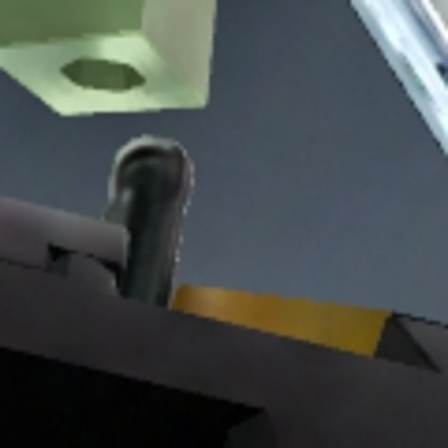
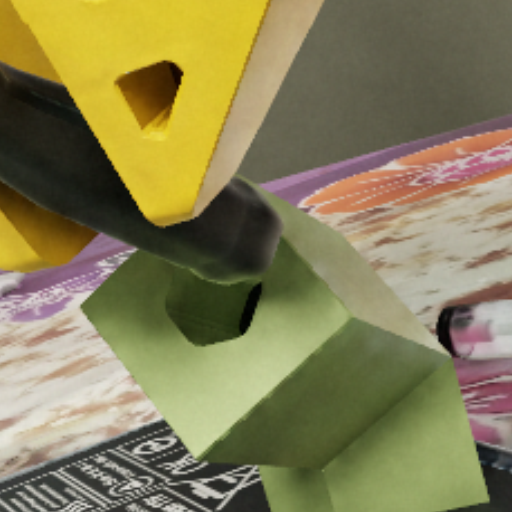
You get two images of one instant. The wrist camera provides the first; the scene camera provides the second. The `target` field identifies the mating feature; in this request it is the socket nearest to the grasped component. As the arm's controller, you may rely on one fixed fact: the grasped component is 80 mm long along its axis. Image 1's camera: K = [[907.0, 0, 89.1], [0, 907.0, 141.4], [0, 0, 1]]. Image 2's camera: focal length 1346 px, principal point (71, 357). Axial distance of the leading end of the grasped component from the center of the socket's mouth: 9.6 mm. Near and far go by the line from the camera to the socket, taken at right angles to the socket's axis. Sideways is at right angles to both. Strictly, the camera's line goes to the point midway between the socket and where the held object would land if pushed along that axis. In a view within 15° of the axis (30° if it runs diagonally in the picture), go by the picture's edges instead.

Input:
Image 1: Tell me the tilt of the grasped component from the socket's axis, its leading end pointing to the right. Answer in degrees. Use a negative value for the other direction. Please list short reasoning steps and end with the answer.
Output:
Leading end at (158, 146)
10 mm back along its center line: (143, 218)
If it were straight, that would be at (150, 222)
The difference has a component of 6.9 px to the left
At about 8.09 px/mm, that's 6.9 / 8.09 = 0.9 mm
Its back end leans asin(0.9 / 10) = 5° that way, so its leading end points to the right
=> +5

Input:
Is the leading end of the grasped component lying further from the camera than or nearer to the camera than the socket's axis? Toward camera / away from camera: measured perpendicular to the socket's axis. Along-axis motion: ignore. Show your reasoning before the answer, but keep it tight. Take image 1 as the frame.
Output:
Image 1: leading end at (158, 146), socket at (102, 75)
Image 2: leading end at (246, 241), socket at (212, 295)
Let g be the gap along the axis, d the offset away from image 1's camera, and s the offset to the right in image 1
s ≈ 8.3 mm
In image 1 it looks 8.0 mm out along the axis: 0.92 g + 0.38 d - 0.01 s = 8.0
In image 2 it looks -6.2 mm across the axis (down is positive): 0.83 d - 0.56 s = -6.2
Solving: g = 9.6 mm, d = -1.9 mm
=> nearer

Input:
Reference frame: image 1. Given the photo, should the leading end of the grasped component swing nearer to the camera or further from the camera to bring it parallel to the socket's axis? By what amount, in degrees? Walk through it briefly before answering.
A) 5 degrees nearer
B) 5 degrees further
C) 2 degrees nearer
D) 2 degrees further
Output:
If it were straight, the grasped component would be seen about 71° from end-on
It's seen about 66° from end-on
Its back end leans 71 - 66 = 5° nearer to the camera, so its leading end points further from the camera
=> A
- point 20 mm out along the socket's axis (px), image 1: (83, 220)
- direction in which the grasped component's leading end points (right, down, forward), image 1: [0.21, -0.89, 0.40]
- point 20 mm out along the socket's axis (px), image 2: (133, 268)
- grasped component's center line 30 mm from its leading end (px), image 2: (82, 158)
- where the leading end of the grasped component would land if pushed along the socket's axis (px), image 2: (278, 256)
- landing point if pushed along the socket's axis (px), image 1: (165, 77)

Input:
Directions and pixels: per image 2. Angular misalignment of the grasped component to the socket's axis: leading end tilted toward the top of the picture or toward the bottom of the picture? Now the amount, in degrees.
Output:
down, 1 degree
